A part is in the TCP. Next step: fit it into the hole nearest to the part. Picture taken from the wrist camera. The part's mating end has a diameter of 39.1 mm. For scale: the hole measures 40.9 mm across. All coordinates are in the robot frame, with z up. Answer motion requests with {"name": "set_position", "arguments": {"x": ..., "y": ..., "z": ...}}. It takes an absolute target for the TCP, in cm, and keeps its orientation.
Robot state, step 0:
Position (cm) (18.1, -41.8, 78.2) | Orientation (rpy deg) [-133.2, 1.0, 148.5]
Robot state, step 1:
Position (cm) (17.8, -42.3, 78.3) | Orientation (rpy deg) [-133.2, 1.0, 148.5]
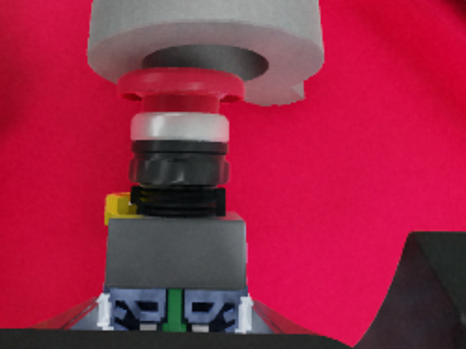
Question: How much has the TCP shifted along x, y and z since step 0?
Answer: (-0.3, -0.5, 0.1)
